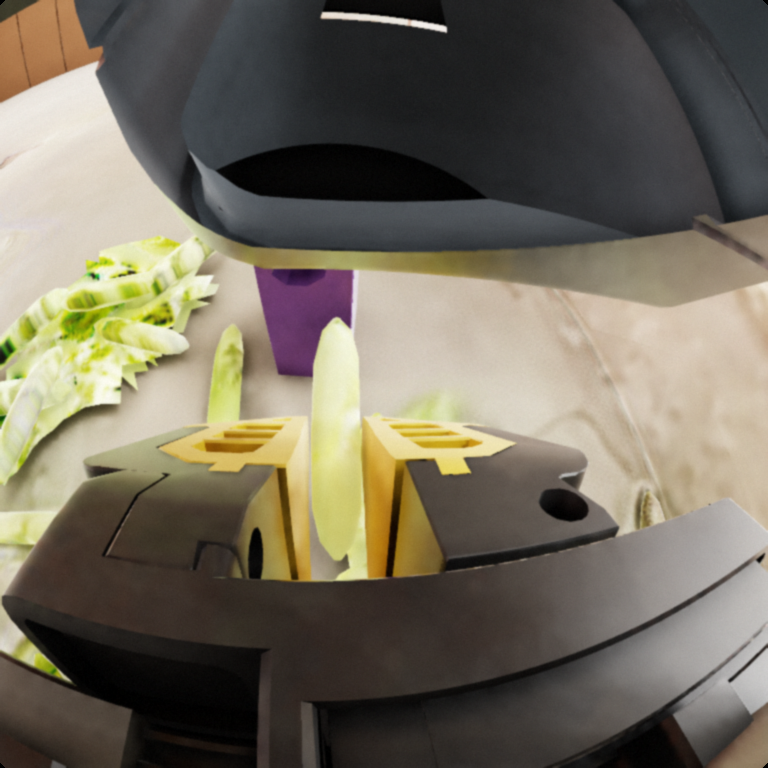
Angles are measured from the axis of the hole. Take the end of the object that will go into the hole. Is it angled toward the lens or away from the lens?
Toward the lens

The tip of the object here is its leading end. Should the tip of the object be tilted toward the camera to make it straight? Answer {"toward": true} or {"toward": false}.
{"toward": false}

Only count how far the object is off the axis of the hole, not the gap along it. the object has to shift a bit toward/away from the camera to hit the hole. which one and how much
toward, 11 mm

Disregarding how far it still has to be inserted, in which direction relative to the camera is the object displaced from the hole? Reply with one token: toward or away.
away

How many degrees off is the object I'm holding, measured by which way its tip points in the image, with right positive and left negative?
-7°

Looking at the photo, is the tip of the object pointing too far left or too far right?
It's pointing too far left.

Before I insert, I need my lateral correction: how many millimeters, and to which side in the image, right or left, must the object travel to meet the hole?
14 mm, left
